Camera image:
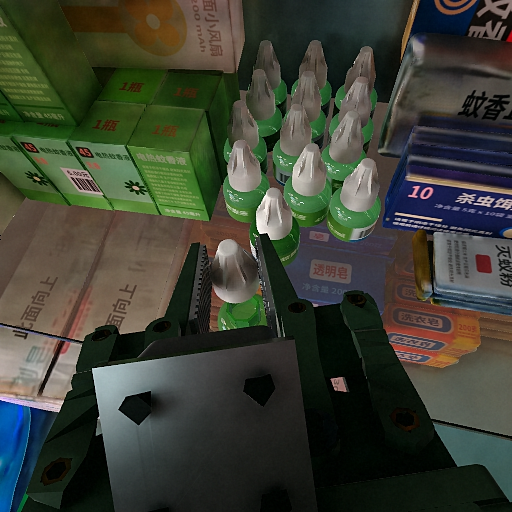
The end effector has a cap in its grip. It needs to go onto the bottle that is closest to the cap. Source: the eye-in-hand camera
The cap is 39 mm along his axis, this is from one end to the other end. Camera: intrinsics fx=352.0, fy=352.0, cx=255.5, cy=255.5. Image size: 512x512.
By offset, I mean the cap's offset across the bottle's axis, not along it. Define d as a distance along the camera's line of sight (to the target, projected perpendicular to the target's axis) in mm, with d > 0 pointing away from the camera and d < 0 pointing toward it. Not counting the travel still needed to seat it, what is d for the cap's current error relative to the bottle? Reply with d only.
5
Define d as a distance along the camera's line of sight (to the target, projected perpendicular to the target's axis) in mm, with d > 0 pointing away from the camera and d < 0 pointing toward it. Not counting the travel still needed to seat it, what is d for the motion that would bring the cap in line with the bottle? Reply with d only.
-5
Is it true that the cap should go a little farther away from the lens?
No
